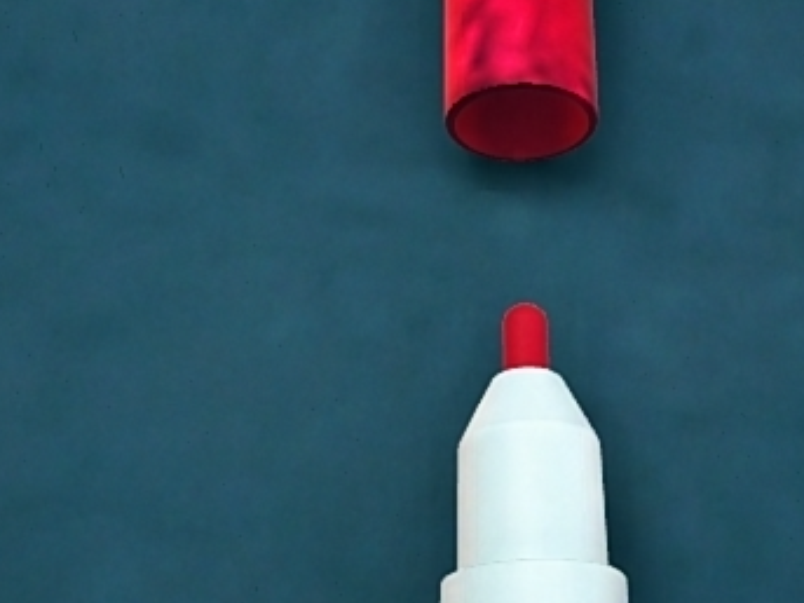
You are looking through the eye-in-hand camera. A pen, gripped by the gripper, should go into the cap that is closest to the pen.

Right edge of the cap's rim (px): (589, 123)
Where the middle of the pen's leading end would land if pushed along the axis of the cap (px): (519, 103)
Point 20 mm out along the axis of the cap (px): (526, 309)

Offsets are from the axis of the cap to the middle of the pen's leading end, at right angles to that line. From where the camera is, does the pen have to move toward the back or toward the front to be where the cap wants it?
back

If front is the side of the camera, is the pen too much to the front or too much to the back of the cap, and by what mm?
Too much to the front, 4.2 mm.
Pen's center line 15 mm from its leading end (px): (529, 470)
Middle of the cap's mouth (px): (521, 125)
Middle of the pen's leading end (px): (524, 307)
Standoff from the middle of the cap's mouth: 21.5 mm

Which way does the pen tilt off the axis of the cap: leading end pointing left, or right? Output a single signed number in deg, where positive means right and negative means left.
0
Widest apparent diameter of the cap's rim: 134 px
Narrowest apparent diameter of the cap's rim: 69 px

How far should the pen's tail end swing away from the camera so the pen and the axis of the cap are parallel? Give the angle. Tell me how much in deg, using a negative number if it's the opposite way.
+5

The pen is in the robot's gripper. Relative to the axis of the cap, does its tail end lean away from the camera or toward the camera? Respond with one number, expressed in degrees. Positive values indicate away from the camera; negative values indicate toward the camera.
-5
